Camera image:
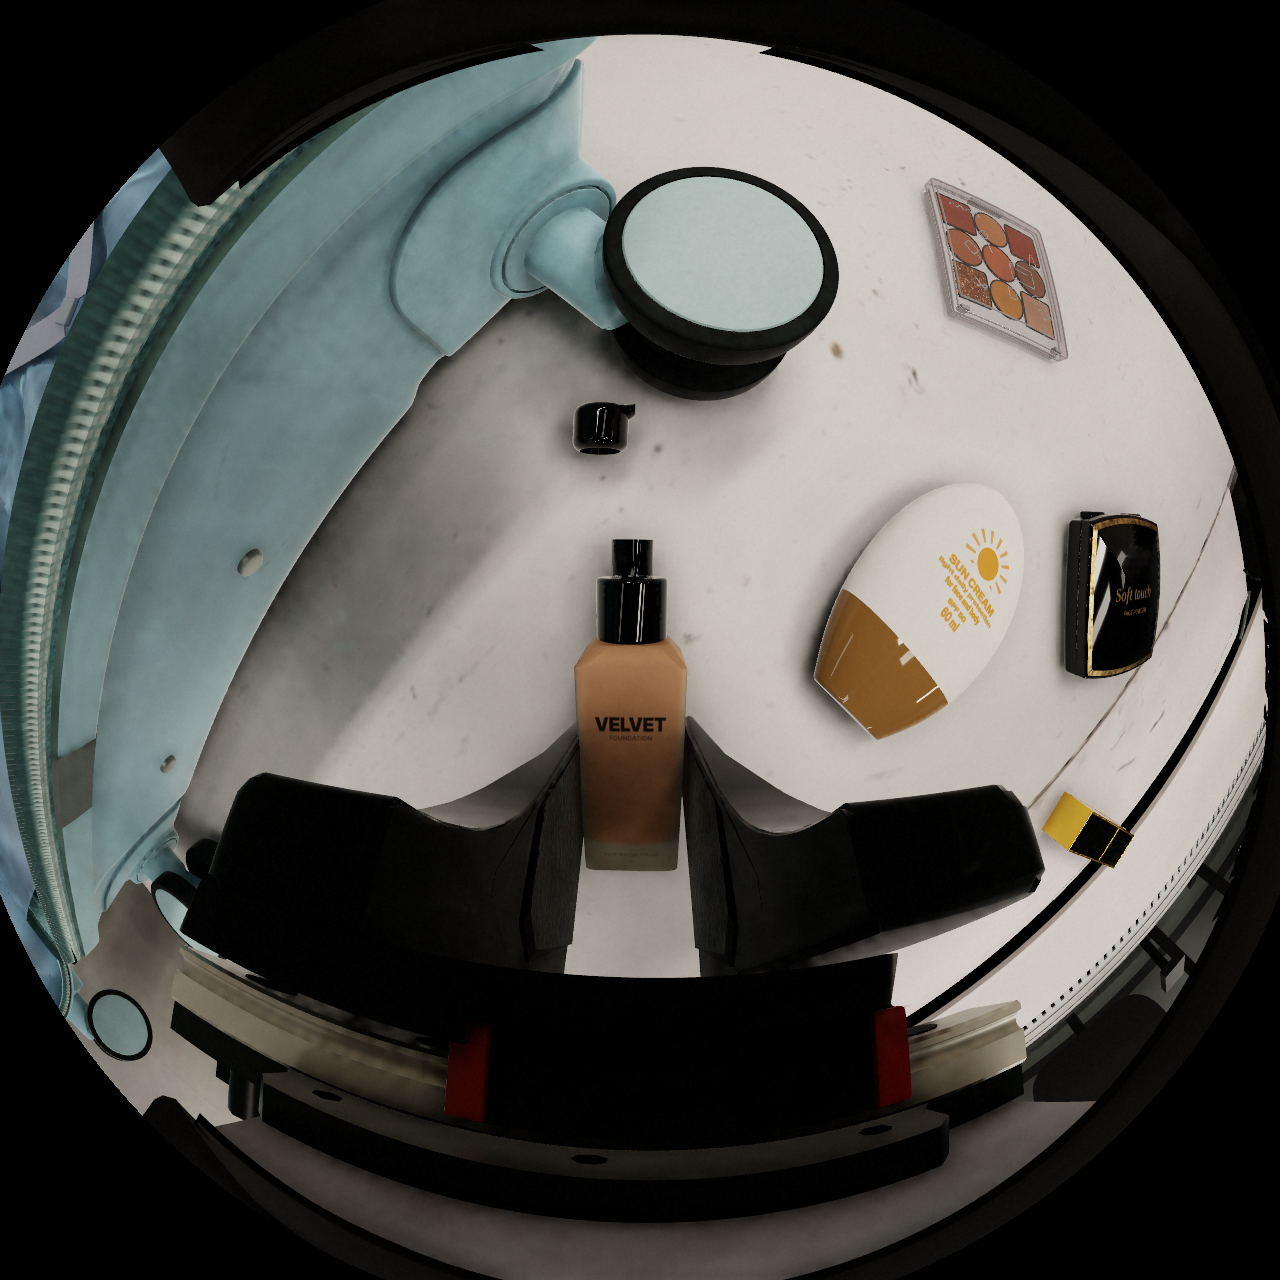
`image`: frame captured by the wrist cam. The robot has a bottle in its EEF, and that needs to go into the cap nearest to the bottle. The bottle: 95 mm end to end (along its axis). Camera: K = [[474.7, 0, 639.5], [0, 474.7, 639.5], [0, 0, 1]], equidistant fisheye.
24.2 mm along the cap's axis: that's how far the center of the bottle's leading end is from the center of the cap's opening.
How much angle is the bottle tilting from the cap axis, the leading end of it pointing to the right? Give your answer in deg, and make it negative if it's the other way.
-1
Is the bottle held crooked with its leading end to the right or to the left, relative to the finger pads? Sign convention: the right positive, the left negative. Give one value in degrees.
-1
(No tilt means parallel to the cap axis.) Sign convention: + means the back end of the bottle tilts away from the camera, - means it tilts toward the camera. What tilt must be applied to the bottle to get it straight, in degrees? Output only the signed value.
+2
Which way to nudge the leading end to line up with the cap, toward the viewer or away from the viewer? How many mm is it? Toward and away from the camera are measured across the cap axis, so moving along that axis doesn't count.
2 mm away
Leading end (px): (632,539)
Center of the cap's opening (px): (599,451)
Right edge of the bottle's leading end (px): (653,539)
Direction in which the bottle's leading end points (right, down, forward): [0.00, -0.98, -0.19]
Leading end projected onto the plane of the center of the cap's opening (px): (634,450)
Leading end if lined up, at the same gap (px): (597,538)
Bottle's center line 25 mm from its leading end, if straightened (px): (630,631)
